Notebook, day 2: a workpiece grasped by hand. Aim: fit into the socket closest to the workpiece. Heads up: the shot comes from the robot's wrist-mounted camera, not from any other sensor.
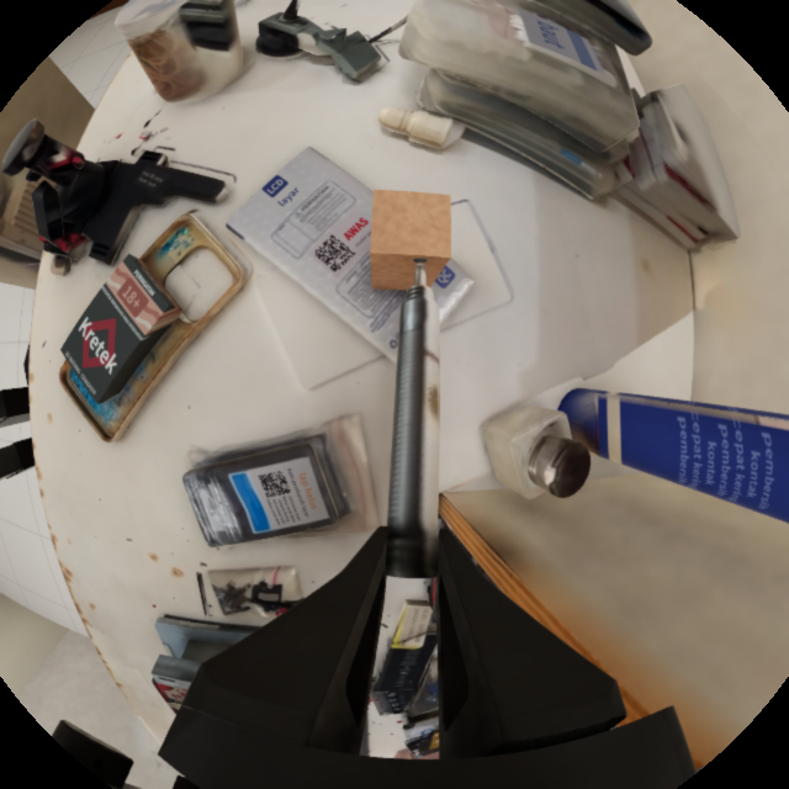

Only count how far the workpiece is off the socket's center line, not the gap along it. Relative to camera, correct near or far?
Far
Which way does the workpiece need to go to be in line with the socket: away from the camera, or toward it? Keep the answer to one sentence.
It needs to go away from the camera.
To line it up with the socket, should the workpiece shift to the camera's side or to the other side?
the other side
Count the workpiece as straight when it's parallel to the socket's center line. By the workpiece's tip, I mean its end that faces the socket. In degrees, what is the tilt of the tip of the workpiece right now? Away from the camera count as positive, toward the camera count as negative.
+28°
